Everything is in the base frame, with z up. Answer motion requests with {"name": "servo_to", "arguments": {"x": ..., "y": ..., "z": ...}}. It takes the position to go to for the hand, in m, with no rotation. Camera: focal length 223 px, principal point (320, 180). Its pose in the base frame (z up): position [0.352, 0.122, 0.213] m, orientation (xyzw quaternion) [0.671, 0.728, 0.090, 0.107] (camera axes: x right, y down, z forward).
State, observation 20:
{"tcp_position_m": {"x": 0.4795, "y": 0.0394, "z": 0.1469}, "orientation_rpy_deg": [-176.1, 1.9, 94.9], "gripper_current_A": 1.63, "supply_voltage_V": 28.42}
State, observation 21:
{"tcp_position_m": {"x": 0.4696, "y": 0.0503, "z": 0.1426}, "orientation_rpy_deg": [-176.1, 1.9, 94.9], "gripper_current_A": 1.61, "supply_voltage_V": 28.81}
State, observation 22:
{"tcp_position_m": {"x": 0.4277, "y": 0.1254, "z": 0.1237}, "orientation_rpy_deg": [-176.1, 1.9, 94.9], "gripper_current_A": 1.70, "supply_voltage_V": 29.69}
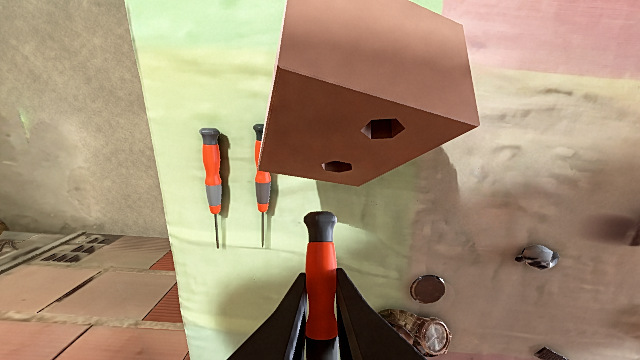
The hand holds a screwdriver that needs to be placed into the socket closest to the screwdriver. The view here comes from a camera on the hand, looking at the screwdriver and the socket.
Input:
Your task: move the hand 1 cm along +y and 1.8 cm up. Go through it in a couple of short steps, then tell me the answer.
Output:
Now at {"x": 0.4277, "y": 0.1254, "z": 0.1237}
Move by {"x": 0.0000, "y": 0.0100, "z": 0.0180}
x: 0.4277 + 0.0000 = 0.4277
y: 0.1254 + 0.0100 = 0.1354
z: 0.1237 + 0.0180 = 0.1417
=> {"name": "servo_to", "arguments": {"x": 0.4277, "y": 0.1354, "z": 0.1417}}
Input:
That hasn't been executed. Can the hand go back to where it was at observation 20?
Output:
{"name": "servo_to", "arguments": {"x": 0.4795, "y": 0.0394, "z": 0.1469}}
